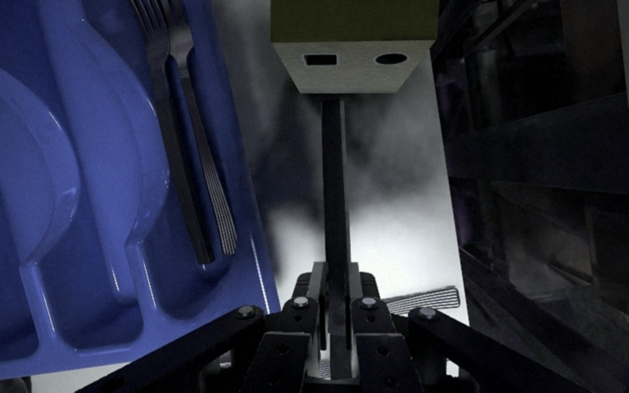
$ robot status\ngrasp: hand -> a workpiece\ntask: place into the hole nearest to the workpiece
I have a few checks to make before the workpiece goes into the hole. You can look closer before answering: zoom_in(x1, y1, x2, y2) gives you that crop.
zoom_in(240, 10, 390, 160)
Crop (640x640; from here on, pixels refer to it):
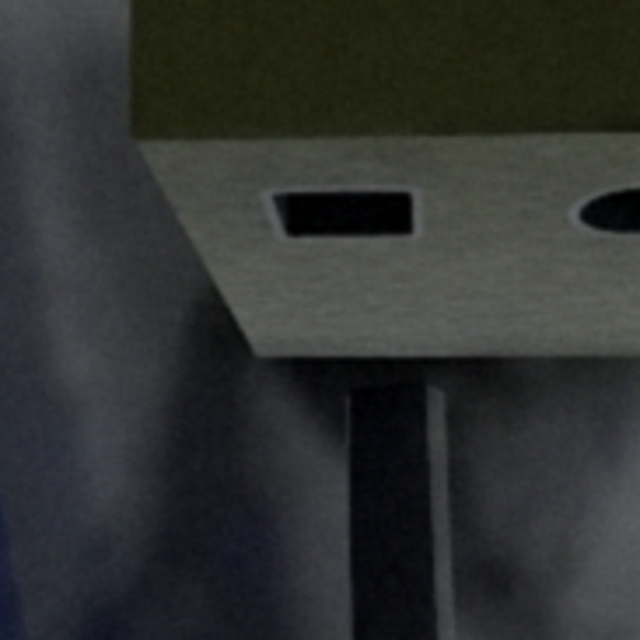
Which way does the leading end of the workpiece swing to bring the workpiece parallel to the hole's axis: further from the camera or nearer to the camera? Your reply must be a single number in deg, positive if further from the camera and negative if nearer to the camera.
2.4
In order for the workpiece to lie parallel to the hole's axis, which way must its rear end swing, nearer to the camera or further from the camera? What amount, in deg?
Nearer, 2.4°
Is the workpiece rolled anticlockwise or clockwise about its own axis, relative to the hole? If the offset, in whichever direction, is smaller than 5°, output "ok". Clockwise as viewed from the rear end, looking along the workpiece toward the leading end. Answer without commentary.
Anticlockwise
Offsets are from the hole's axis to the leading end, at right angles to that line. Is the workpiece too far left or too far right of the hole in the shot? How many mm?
Right, 5.7 mm
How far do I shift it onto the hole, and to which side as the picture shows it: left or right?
5.7 mm to the left
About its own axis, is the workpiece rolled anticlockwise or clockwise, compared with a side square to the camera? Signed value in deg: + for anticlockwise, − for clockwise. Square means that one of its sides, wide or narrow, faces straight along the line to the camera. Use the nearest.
16.2
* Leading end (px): (396, 390)
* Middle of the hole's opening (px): (345, 215)
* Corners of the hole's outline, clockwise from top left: (270, 191), (411, 189), (413, 236), (286, 237)
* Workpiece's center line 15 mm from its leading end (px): (401, 536)
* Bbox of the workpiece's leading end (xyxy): [344, 380, 445, 400]
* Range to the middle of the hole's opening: 14.4 cm
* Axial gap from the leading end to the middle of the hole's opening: 17.7 mm
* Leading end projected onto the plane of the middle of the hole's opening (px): (400, 215)
